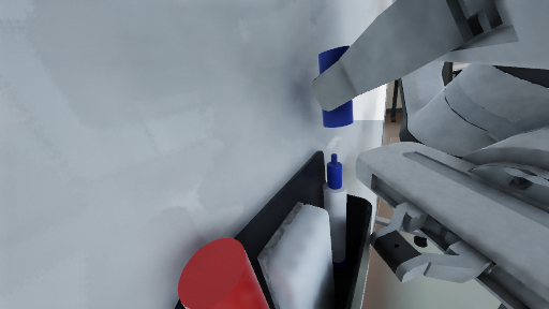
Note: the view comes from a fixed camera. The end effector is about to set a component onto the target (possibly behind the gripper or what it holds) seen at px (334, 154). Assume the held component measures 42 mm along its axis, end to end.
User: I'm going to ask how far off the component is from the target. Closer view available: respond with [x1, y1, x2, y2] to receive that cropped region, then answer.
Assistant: [290, 90, 400, 200]
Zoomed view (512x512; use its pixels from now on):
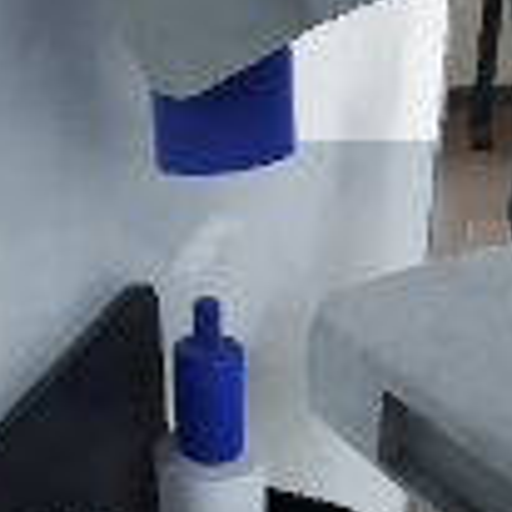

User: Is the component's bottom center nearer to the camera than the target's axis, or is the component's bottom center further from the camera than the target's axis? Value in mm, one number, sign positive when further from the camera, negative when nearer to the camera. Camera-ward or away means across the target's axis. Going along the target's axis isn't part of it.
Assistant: -1.1

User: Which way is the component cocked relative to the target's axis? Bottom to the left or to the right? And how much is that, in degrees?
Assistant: right, 2°

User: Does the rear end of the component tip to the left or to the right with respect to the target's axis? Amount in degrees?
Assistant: left, 2°

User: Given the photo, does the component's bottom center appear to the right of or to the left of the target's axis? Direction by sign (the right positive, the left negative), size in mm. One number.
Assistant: 3.1
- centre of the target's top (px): [206, 299]
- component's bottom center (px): [223, 155]
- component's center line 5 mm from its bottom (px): [221, 120]
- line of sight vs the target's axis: 65°
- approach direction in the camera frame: [0.18, 0.90, 0.39]
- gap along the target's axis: 23.0 mm
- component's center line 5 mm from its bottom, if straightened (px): [222, 119]
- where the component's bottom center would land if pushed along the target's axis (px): [227, 302]
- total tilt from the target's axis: 2°
